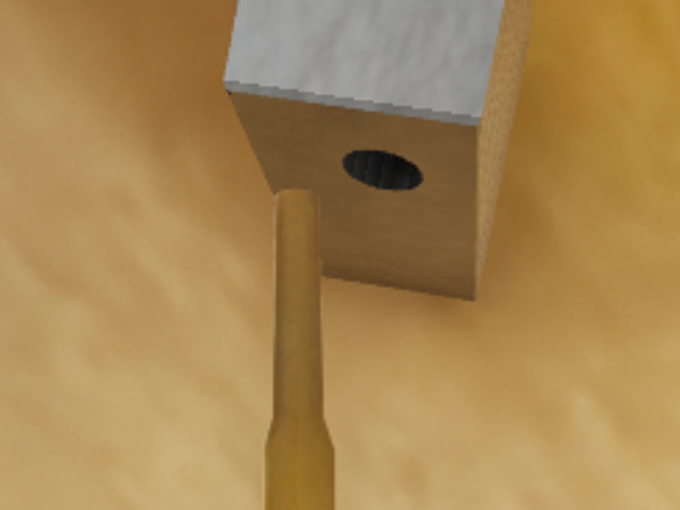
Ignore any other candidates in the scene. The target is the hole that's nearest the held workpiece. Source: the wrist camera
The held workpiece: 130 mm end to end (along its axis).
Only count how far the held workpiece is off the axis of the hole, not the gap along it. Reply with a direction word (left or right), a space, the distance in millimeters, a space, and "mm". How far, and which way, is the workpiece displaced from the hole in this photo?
left 6.4 mm

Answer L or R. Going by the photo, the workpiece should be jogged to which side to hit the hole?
R

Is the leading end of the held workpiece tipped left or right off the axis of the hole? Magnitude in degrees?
Left, 12°

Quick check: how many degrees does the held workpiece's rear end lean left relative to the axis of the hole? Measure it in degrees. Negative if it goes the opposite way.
-12

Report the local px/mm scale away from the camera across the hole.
5.0

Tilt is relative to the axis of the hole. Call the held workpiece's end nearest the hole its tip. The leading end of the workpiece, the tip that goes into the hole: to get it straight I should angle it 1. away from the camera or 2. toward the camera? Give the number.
1

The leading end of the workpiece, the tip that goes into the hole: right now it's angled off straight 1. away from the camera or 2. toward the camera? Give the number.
2

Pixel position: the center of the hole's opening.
(382, 171)

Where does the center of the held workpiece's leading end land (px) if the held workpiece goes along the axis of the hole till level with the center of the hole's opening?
(310, 124)

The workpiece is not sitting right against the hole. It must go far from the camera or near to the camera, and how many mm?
Far from the camera, by 5.3 mm.

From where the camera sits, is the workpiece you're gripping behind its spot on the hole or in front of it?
In front

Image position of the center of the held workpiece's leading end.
(297, 195)
